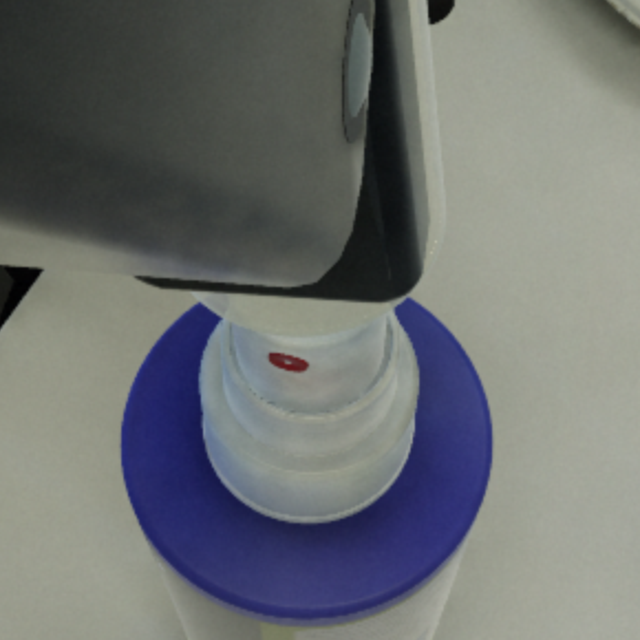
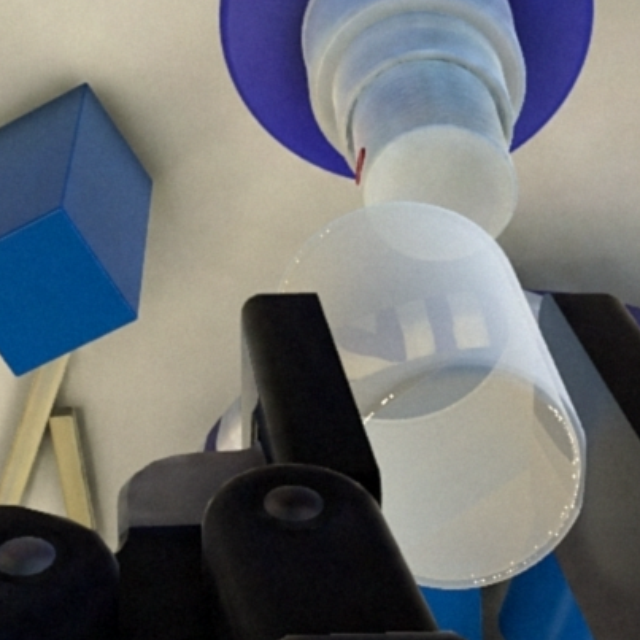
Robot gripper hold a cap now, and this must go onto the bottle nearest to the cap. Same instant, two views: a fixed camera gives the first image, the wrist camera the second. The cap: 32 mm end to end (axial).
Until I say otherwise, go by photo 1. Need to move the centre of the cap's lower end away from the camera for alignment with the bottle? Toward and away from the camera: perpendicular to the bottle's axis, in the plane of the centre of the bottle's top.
Yes

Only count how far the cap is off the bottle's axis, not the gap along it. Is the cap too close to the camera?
Yes.

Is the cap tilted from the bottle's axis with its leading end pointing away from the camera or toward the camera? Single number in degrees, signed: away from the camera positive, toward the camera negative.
-6.7

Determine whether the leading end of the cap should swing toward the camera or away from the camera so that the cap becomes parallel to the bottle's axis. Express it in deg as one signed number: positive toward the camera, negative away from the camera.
-6.7

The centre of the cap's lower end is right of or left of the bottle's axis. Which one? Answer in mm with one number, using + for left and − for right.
+0.2

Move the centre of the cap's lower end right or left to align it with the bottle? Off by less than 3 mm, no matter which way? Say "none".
none

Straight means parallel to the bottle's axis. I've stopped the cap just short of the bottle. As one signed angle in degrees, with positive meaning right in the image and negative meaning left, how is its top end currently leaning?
-4.9°

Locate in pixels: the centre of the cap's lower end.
(306, 216)

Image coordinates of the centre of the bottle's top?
(308, 271)

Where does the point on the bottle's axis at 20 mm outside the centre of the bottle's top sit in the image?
(308, 179)

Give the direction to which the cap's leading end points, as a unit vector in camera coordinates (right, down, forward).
[-0.03, 0.47, 0.88]

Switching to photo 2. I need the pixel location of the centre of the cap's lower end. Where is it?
(396, 315)

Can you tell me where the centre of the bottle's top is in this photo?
(439, 195)

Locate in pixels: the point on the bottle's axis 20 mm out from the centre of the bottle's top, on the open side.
(456, 287)

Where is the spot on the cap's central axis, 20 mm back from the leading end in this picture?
(435, 413)

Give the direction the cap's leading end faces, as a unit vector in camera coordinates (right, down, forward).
[0.01, -0.29, 0.96]

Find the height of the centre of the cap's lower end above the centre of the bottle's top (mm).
24.7 mm

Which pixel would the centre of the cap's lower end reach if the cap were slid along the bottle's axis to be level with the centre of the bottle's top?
(382, 199)

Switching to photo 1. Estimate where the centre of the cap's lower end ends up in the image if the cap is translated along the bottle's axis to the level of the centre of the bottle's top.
(307, 326)

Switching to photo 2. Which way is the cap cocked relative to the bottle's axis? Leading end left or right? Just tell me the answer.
Left

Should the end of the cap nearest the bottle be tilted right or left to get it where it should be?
right
